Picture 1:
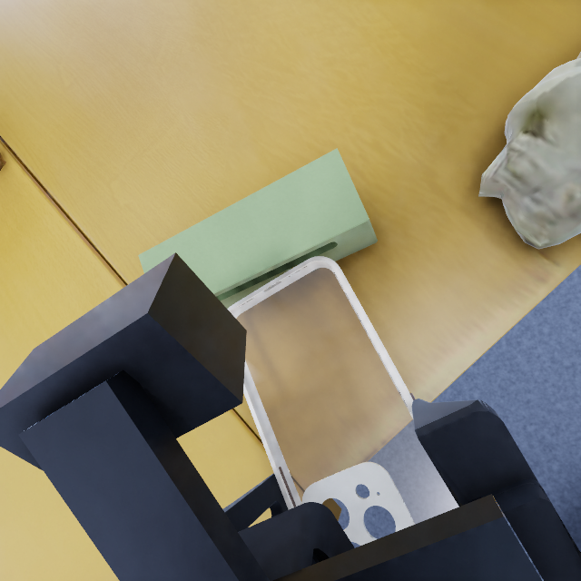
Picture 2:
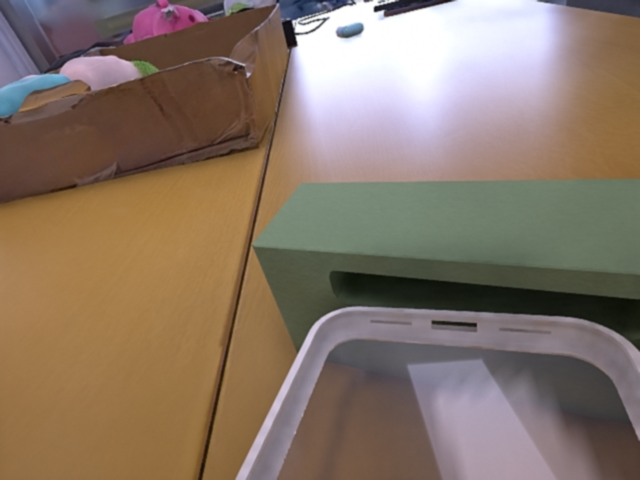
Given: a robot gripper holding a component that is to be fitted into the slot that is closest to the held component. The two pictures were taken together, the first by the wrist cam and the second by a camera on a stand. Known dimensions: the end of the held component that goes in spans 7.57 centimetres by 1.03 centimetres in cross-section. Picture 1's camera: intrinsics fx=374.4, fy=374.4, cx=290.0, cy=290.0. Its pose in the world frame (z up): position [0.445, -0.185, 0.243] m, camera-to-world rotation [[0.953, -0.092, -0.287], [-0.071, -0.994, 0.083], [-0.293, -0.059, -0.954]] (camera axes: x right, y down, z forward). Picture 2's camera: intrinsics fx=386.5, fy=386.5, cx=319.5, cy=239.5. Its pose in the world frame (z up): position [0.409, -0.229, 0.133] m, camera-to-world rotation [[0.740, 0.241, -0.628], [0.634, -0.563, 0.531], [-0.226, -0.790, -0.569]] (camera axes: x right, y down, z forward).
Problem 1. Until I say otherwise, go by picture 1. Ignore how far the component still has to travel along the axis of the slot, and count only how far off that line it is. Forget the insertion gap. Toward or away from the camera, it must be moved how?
Toward the camera
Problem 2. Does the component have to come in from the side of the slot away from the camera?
Yes
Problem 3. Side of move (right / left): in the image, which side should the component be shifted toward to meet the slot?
Right
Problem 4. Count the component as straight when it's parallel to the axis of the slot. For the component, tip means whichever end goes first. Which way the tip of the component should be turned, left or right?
It should be turned to the right.
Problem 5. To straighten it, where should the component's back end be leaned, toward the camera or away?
It should be leaned away from the camera.
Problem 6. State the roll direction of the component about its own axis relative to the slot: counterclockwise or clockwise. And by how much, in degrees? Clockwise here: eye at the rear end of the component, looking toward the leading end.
0°
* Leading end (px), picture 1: (270, 283)
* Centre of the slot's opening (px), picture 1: (270, 274)
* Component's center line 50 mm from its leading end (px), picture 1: (308, 365)
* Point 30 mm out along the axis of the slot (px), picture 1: (290, 325)
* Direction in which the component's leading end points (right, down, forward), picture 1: [-0.41, -0.84, 0.36]
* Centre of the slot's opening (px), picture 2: (466, 301)
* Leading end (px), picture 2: (453, 321)
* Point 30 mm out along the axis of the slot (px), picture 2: (451, 403)
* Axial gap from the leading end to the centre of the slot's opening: 3.8 mm
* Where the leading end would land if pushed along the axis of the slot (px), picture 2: (455, 310)
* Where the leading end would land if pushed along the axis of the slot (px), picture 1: (268, 277)
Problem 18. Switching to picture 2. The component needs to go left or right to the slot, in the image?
Right
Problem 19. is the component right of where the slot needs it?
no
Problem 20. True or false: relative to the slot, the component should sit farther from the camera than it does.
False
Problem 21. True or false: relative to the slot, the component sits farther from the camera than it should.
True
